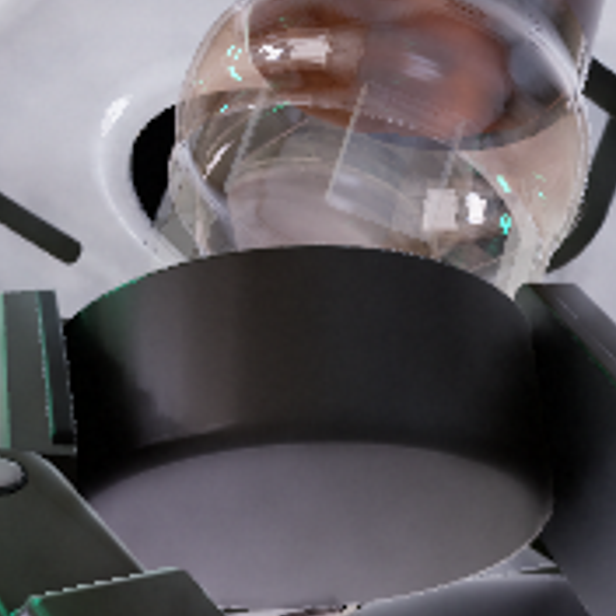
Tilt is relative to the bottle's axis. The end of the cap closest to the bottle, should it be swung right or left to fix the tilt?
It should be swung right.

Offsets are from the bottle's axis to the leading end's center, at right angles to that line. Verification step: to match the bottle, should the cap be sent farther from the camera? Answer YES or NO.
YES

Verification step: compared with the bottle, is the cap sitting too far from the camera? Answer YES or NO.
NO

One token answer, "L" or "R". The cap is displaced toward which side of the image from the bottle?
L
